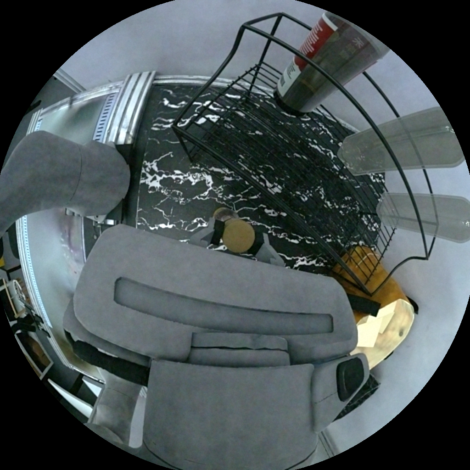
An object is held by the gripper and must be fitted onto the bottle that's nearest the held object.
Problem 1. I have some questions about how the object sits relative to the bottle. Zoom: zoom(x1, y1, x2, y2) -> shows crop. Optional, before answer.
zoom(170, 190, 270, 290)
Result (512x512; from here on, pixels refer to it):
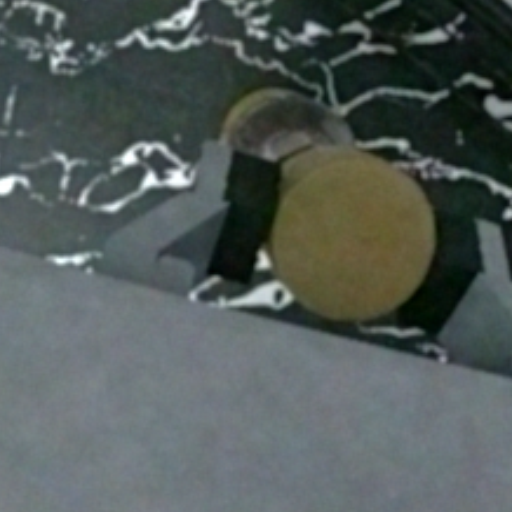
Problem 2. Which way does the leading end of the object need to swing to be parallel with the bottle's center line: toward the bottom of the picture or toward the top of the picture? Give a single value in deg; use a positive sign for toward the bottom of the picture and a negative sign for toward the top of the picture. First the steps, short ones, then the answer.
Leading end at [329, 219]
20 mm back along its center line: [348, 234]
If it were straight, that would be at [342, 238]
The difference has a component of 3.2 px toward the top of the picture
At about 5.54 px/mm, that's 3.2 / 5.54 = 0.6 mm
Its back end leans asin(0.6 / 20) = 2° that way, so its leading end points toward the bottom of the picture
Answer: -2
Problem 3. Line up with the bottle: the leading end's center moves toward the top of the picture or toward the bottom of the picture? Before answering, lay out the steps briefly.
Leading end at [329, 219], bottle at [308, 190]
Gap along the axis ≈ 26.4 mm
Pushed straight on, it lands at [316, 199]
Its miss has a component of 9.8 px toward the bottom of the picture
Scale that way ≈ 4.31 px/mm
Offset = 9.8 / 4.31 = 2.3 mm
Answer: up
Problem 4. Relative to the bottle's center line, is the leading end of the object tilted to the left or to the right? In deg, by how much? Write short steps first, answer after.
Leading end at [329, 219]
20 mm back along its center line: [348, 234]
If it were straight, that would be at [342, 238]
The difference has a component of 6.1 px to the right
At about 5.59 px/mm, that's 6.1 / 5.59 = 1.1 mm
Its back end leans asin(1.1 / 20) = 3° that way, so its leading end points to the left
Answer: left, 3°
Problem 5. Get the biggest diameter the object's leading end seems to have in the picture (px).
147 px
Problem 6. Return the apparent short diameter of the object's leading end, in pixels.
142 px
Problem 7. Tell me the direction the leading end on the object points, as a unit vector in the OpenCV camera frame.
[-0.17, -0.15, 0.97]
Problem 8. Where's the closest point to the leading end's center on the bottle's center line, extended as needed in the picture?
[321, 208]
